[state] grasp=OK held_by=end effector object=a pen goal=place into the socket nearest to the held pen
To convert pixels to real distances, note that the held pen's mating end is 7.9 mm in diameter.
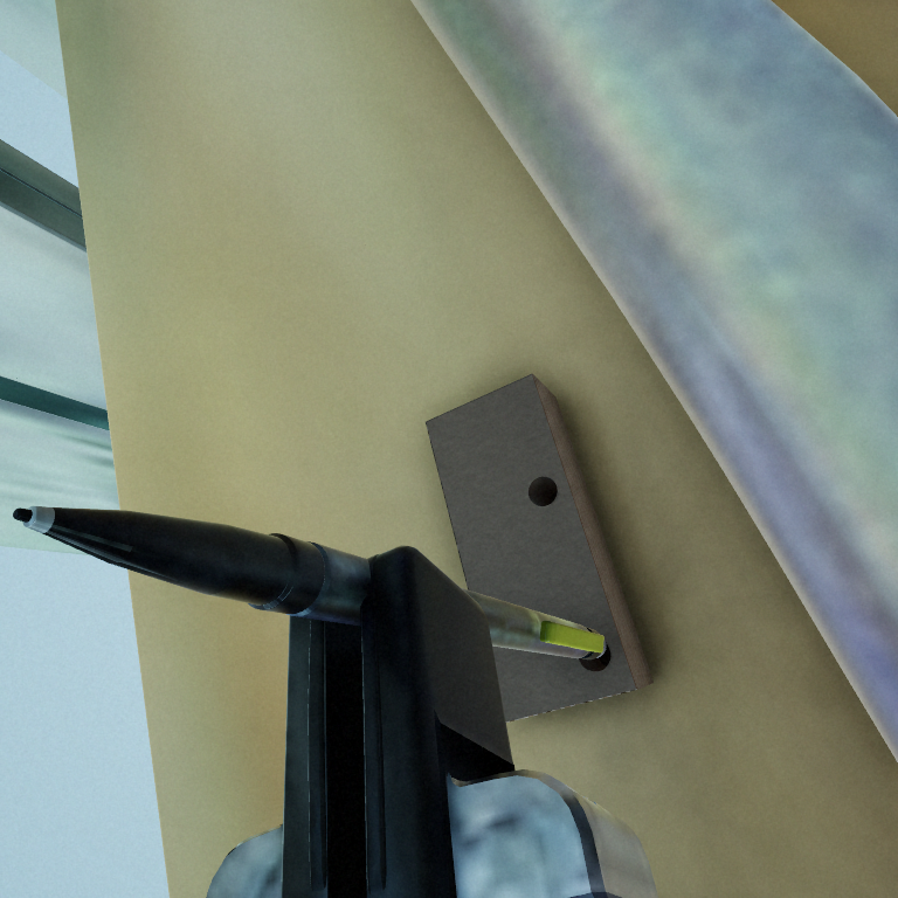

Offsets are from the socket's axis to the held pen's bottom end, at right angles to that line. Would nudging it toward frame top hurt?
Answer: Yes
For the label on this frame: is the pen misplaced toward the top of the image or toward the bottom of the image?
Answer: Top
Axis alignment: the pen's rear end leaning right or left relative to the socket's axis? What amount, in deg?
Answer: 1° left
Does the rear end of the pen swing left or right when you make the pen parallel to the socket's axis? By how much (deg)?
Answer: 1° right
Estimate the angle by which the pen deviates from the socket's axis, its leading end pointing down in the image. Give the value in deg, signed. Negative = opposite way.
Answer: 5
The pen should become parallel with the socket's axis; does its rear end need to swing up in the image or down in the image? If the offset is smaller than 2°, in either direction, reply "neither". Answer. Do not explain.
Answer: down
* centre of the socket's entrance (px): (593, 653)
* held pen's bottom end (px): (594, 645)
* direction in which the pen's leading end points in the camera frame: [0.45, 0.31, 0.84]
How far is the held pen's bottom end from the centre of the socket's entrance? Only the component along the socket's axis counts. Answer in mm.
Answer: Unclear when looking along the axis: about 0 to 12 mm. A side view would settle it.
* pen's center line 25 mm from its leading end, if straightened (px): (566, 648)
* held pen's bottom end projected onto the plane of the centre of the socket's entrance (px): (602, 644)
